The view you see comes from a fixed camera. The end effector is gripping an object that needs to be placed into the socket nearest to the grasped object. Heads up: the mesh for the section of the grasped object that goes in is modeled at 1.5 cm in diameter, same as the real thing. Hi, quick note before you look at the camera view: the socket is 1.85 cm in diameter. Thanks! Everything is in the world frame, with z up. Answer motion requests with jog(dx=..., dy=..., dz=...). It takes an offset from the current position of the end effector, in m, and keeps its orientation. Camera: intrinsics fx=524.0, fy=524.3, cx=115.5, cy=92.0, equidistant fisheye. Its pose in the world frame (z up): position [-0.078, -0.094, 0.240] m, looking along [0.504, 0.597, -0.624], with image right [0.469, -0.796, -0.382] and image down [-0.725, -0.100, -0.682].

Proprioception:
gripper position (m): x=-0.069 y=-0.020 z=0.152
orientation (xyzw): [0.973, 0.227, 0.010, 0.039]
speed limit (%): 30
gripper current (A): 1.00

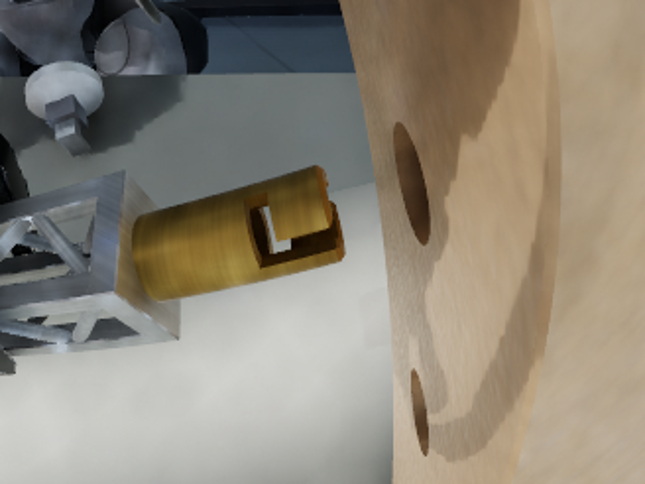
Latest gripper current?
1.00 A
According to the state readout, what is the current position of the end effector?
x=-0.069 y=-0.020 z=0.152
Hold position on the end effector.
jog(dx=0.000, dy=0.000, dz=0.000)
